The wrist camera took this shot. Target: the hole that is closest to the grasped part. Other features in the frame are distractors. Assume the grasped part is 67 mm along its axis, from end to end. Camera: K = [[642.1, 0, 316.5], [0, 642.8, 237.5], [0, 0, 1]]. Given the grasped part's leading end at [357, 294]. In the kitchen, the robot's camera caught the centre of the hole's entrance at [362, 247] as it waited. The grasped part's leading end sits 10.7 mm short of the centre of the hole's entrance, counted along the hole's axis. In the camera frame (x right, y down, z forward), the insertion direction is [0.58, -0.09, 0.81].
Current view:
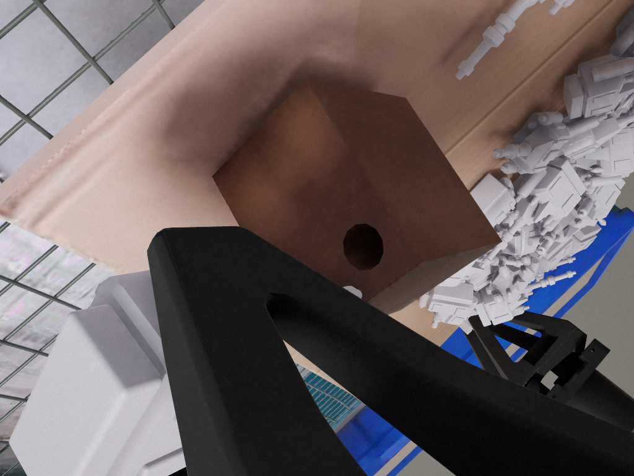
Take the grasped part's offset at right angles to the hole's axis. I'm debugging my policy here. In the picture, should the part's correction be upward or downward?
Upward
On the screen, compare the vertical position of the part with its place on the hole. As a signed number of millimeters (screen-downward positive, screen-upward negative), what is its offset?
+9.3 mm
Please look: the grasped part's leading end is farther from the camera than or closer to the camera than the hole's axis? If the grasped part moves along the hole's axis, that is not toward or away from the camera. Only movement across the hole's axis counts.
Closer
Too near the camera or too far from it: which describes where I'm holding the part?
Too near the camera.
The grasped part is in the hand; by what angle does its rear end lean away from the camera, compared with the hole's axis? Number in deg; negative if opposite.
1
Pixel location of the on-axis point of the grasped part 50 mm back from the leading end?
[157, 354]
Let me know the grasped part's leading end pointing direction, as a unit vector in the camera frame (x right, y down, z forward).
[0.59, -0.09, 0.80]
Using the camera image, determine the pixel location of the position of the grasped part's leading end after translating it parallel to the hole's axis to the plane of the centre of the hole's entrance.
[384, 286]
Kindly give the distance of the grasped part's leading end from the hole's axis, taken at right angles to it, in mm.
9.7 mm
